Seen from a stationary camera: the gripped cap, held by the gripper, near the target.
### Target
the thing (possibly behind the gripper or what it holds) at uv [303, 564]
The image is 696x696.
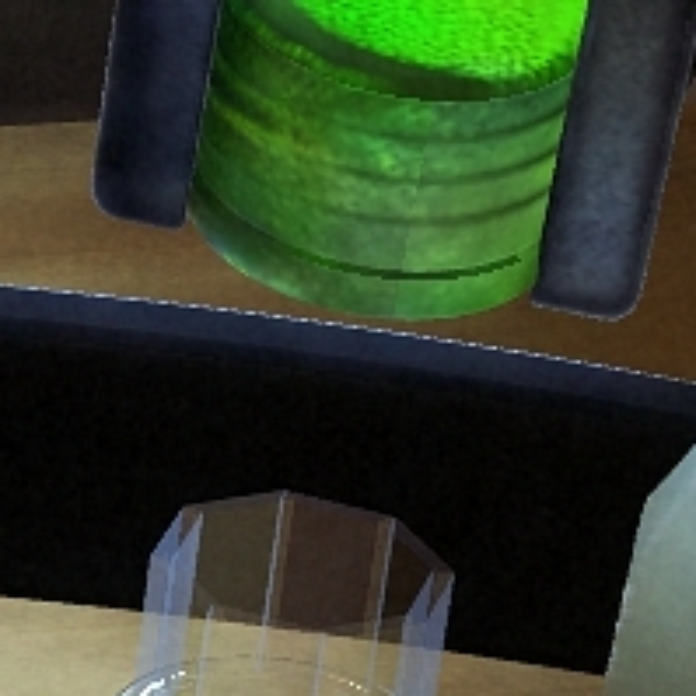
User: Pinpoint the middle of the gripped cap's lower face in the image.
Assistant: (371, 208)
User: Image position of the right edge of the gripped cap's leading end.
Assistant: (565, 241)
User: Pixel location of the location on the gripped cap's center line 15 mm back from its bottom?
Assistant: (406, 17)
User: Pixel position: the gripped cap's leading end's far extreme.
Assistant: (387, 103)
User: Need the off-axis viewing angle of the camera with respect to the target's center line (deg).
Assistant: 62 deg
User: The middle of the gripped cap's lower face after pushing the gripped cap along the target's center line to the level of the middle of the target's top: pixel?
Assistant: (321, 553)
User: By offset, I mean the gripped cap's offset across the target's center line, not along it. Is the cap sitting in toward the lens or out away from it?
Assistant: out
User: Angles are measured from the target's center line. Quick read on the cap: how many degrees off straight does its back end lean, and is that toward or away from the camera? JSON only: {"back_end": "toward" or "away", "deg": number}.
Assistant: {"back_end": "toward", "deg": 8}
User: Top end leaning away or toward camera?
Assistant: toward
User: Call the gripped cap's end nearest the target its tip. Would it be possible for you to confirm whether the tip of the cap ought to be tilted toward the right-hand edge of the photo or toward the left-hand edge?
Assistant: It ought to be tilted toward the right-hand edge.
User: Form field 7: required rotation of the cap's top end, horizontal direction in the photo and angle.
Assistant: Left, 2°
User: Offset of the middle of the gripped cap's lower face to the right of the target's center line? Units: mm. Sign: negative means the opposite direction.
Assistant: +1
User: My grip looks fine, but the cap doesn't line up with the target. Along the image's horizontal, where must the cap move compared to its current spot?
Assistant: To the left of it.
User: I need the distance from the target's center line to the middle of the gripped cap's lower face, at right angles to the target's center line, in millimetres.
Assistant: 2 mm
